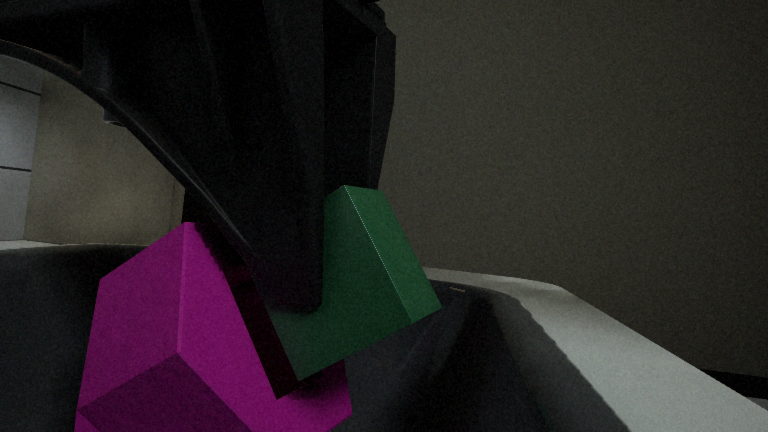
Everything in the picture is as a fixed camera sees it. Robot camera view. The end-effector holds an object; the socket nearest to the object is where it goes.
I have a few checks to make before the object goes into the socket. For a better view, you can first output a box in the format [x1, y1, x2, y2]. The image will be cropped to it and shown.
[180, 102, 510, 432]
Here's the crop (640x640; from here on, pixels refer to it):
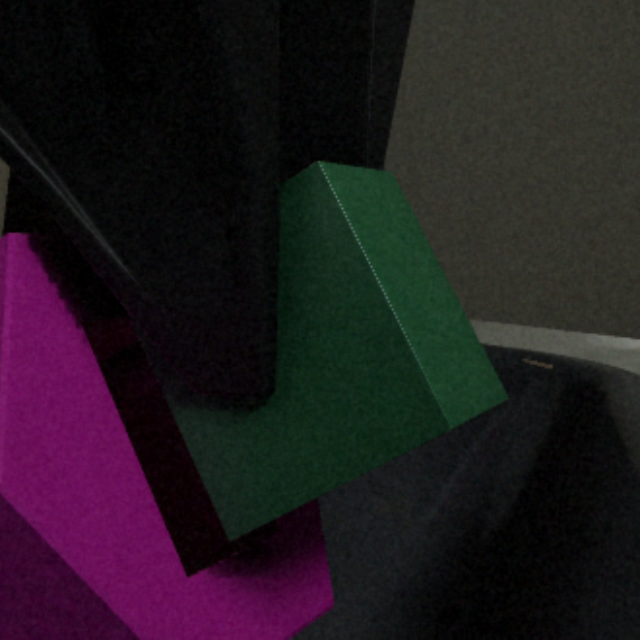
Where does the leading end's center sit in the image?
[220, 399]
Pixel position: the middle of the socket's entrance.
[185, 431]
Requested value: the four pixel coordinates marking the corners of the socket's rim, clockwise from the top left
[80, 321], [184, 311], [281, 530], [187, 578]
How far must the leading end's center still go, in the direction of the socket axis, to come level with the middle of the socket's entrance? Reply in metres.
0.008 m
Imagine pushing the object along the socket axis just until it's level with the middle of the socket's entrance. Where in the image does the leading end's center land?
[180, 421]
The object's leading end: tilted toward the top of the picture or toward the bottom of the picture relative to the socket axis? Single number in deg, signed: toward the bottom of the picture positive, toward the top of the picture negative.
0.4
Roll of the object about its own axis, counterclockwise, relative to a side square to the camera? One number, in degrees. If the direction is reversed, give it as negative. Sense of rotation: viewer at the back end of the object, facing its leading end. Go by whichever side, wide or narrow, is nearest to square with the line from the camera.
-7.7
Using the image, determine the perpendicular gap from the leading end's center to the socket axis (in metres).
0.002
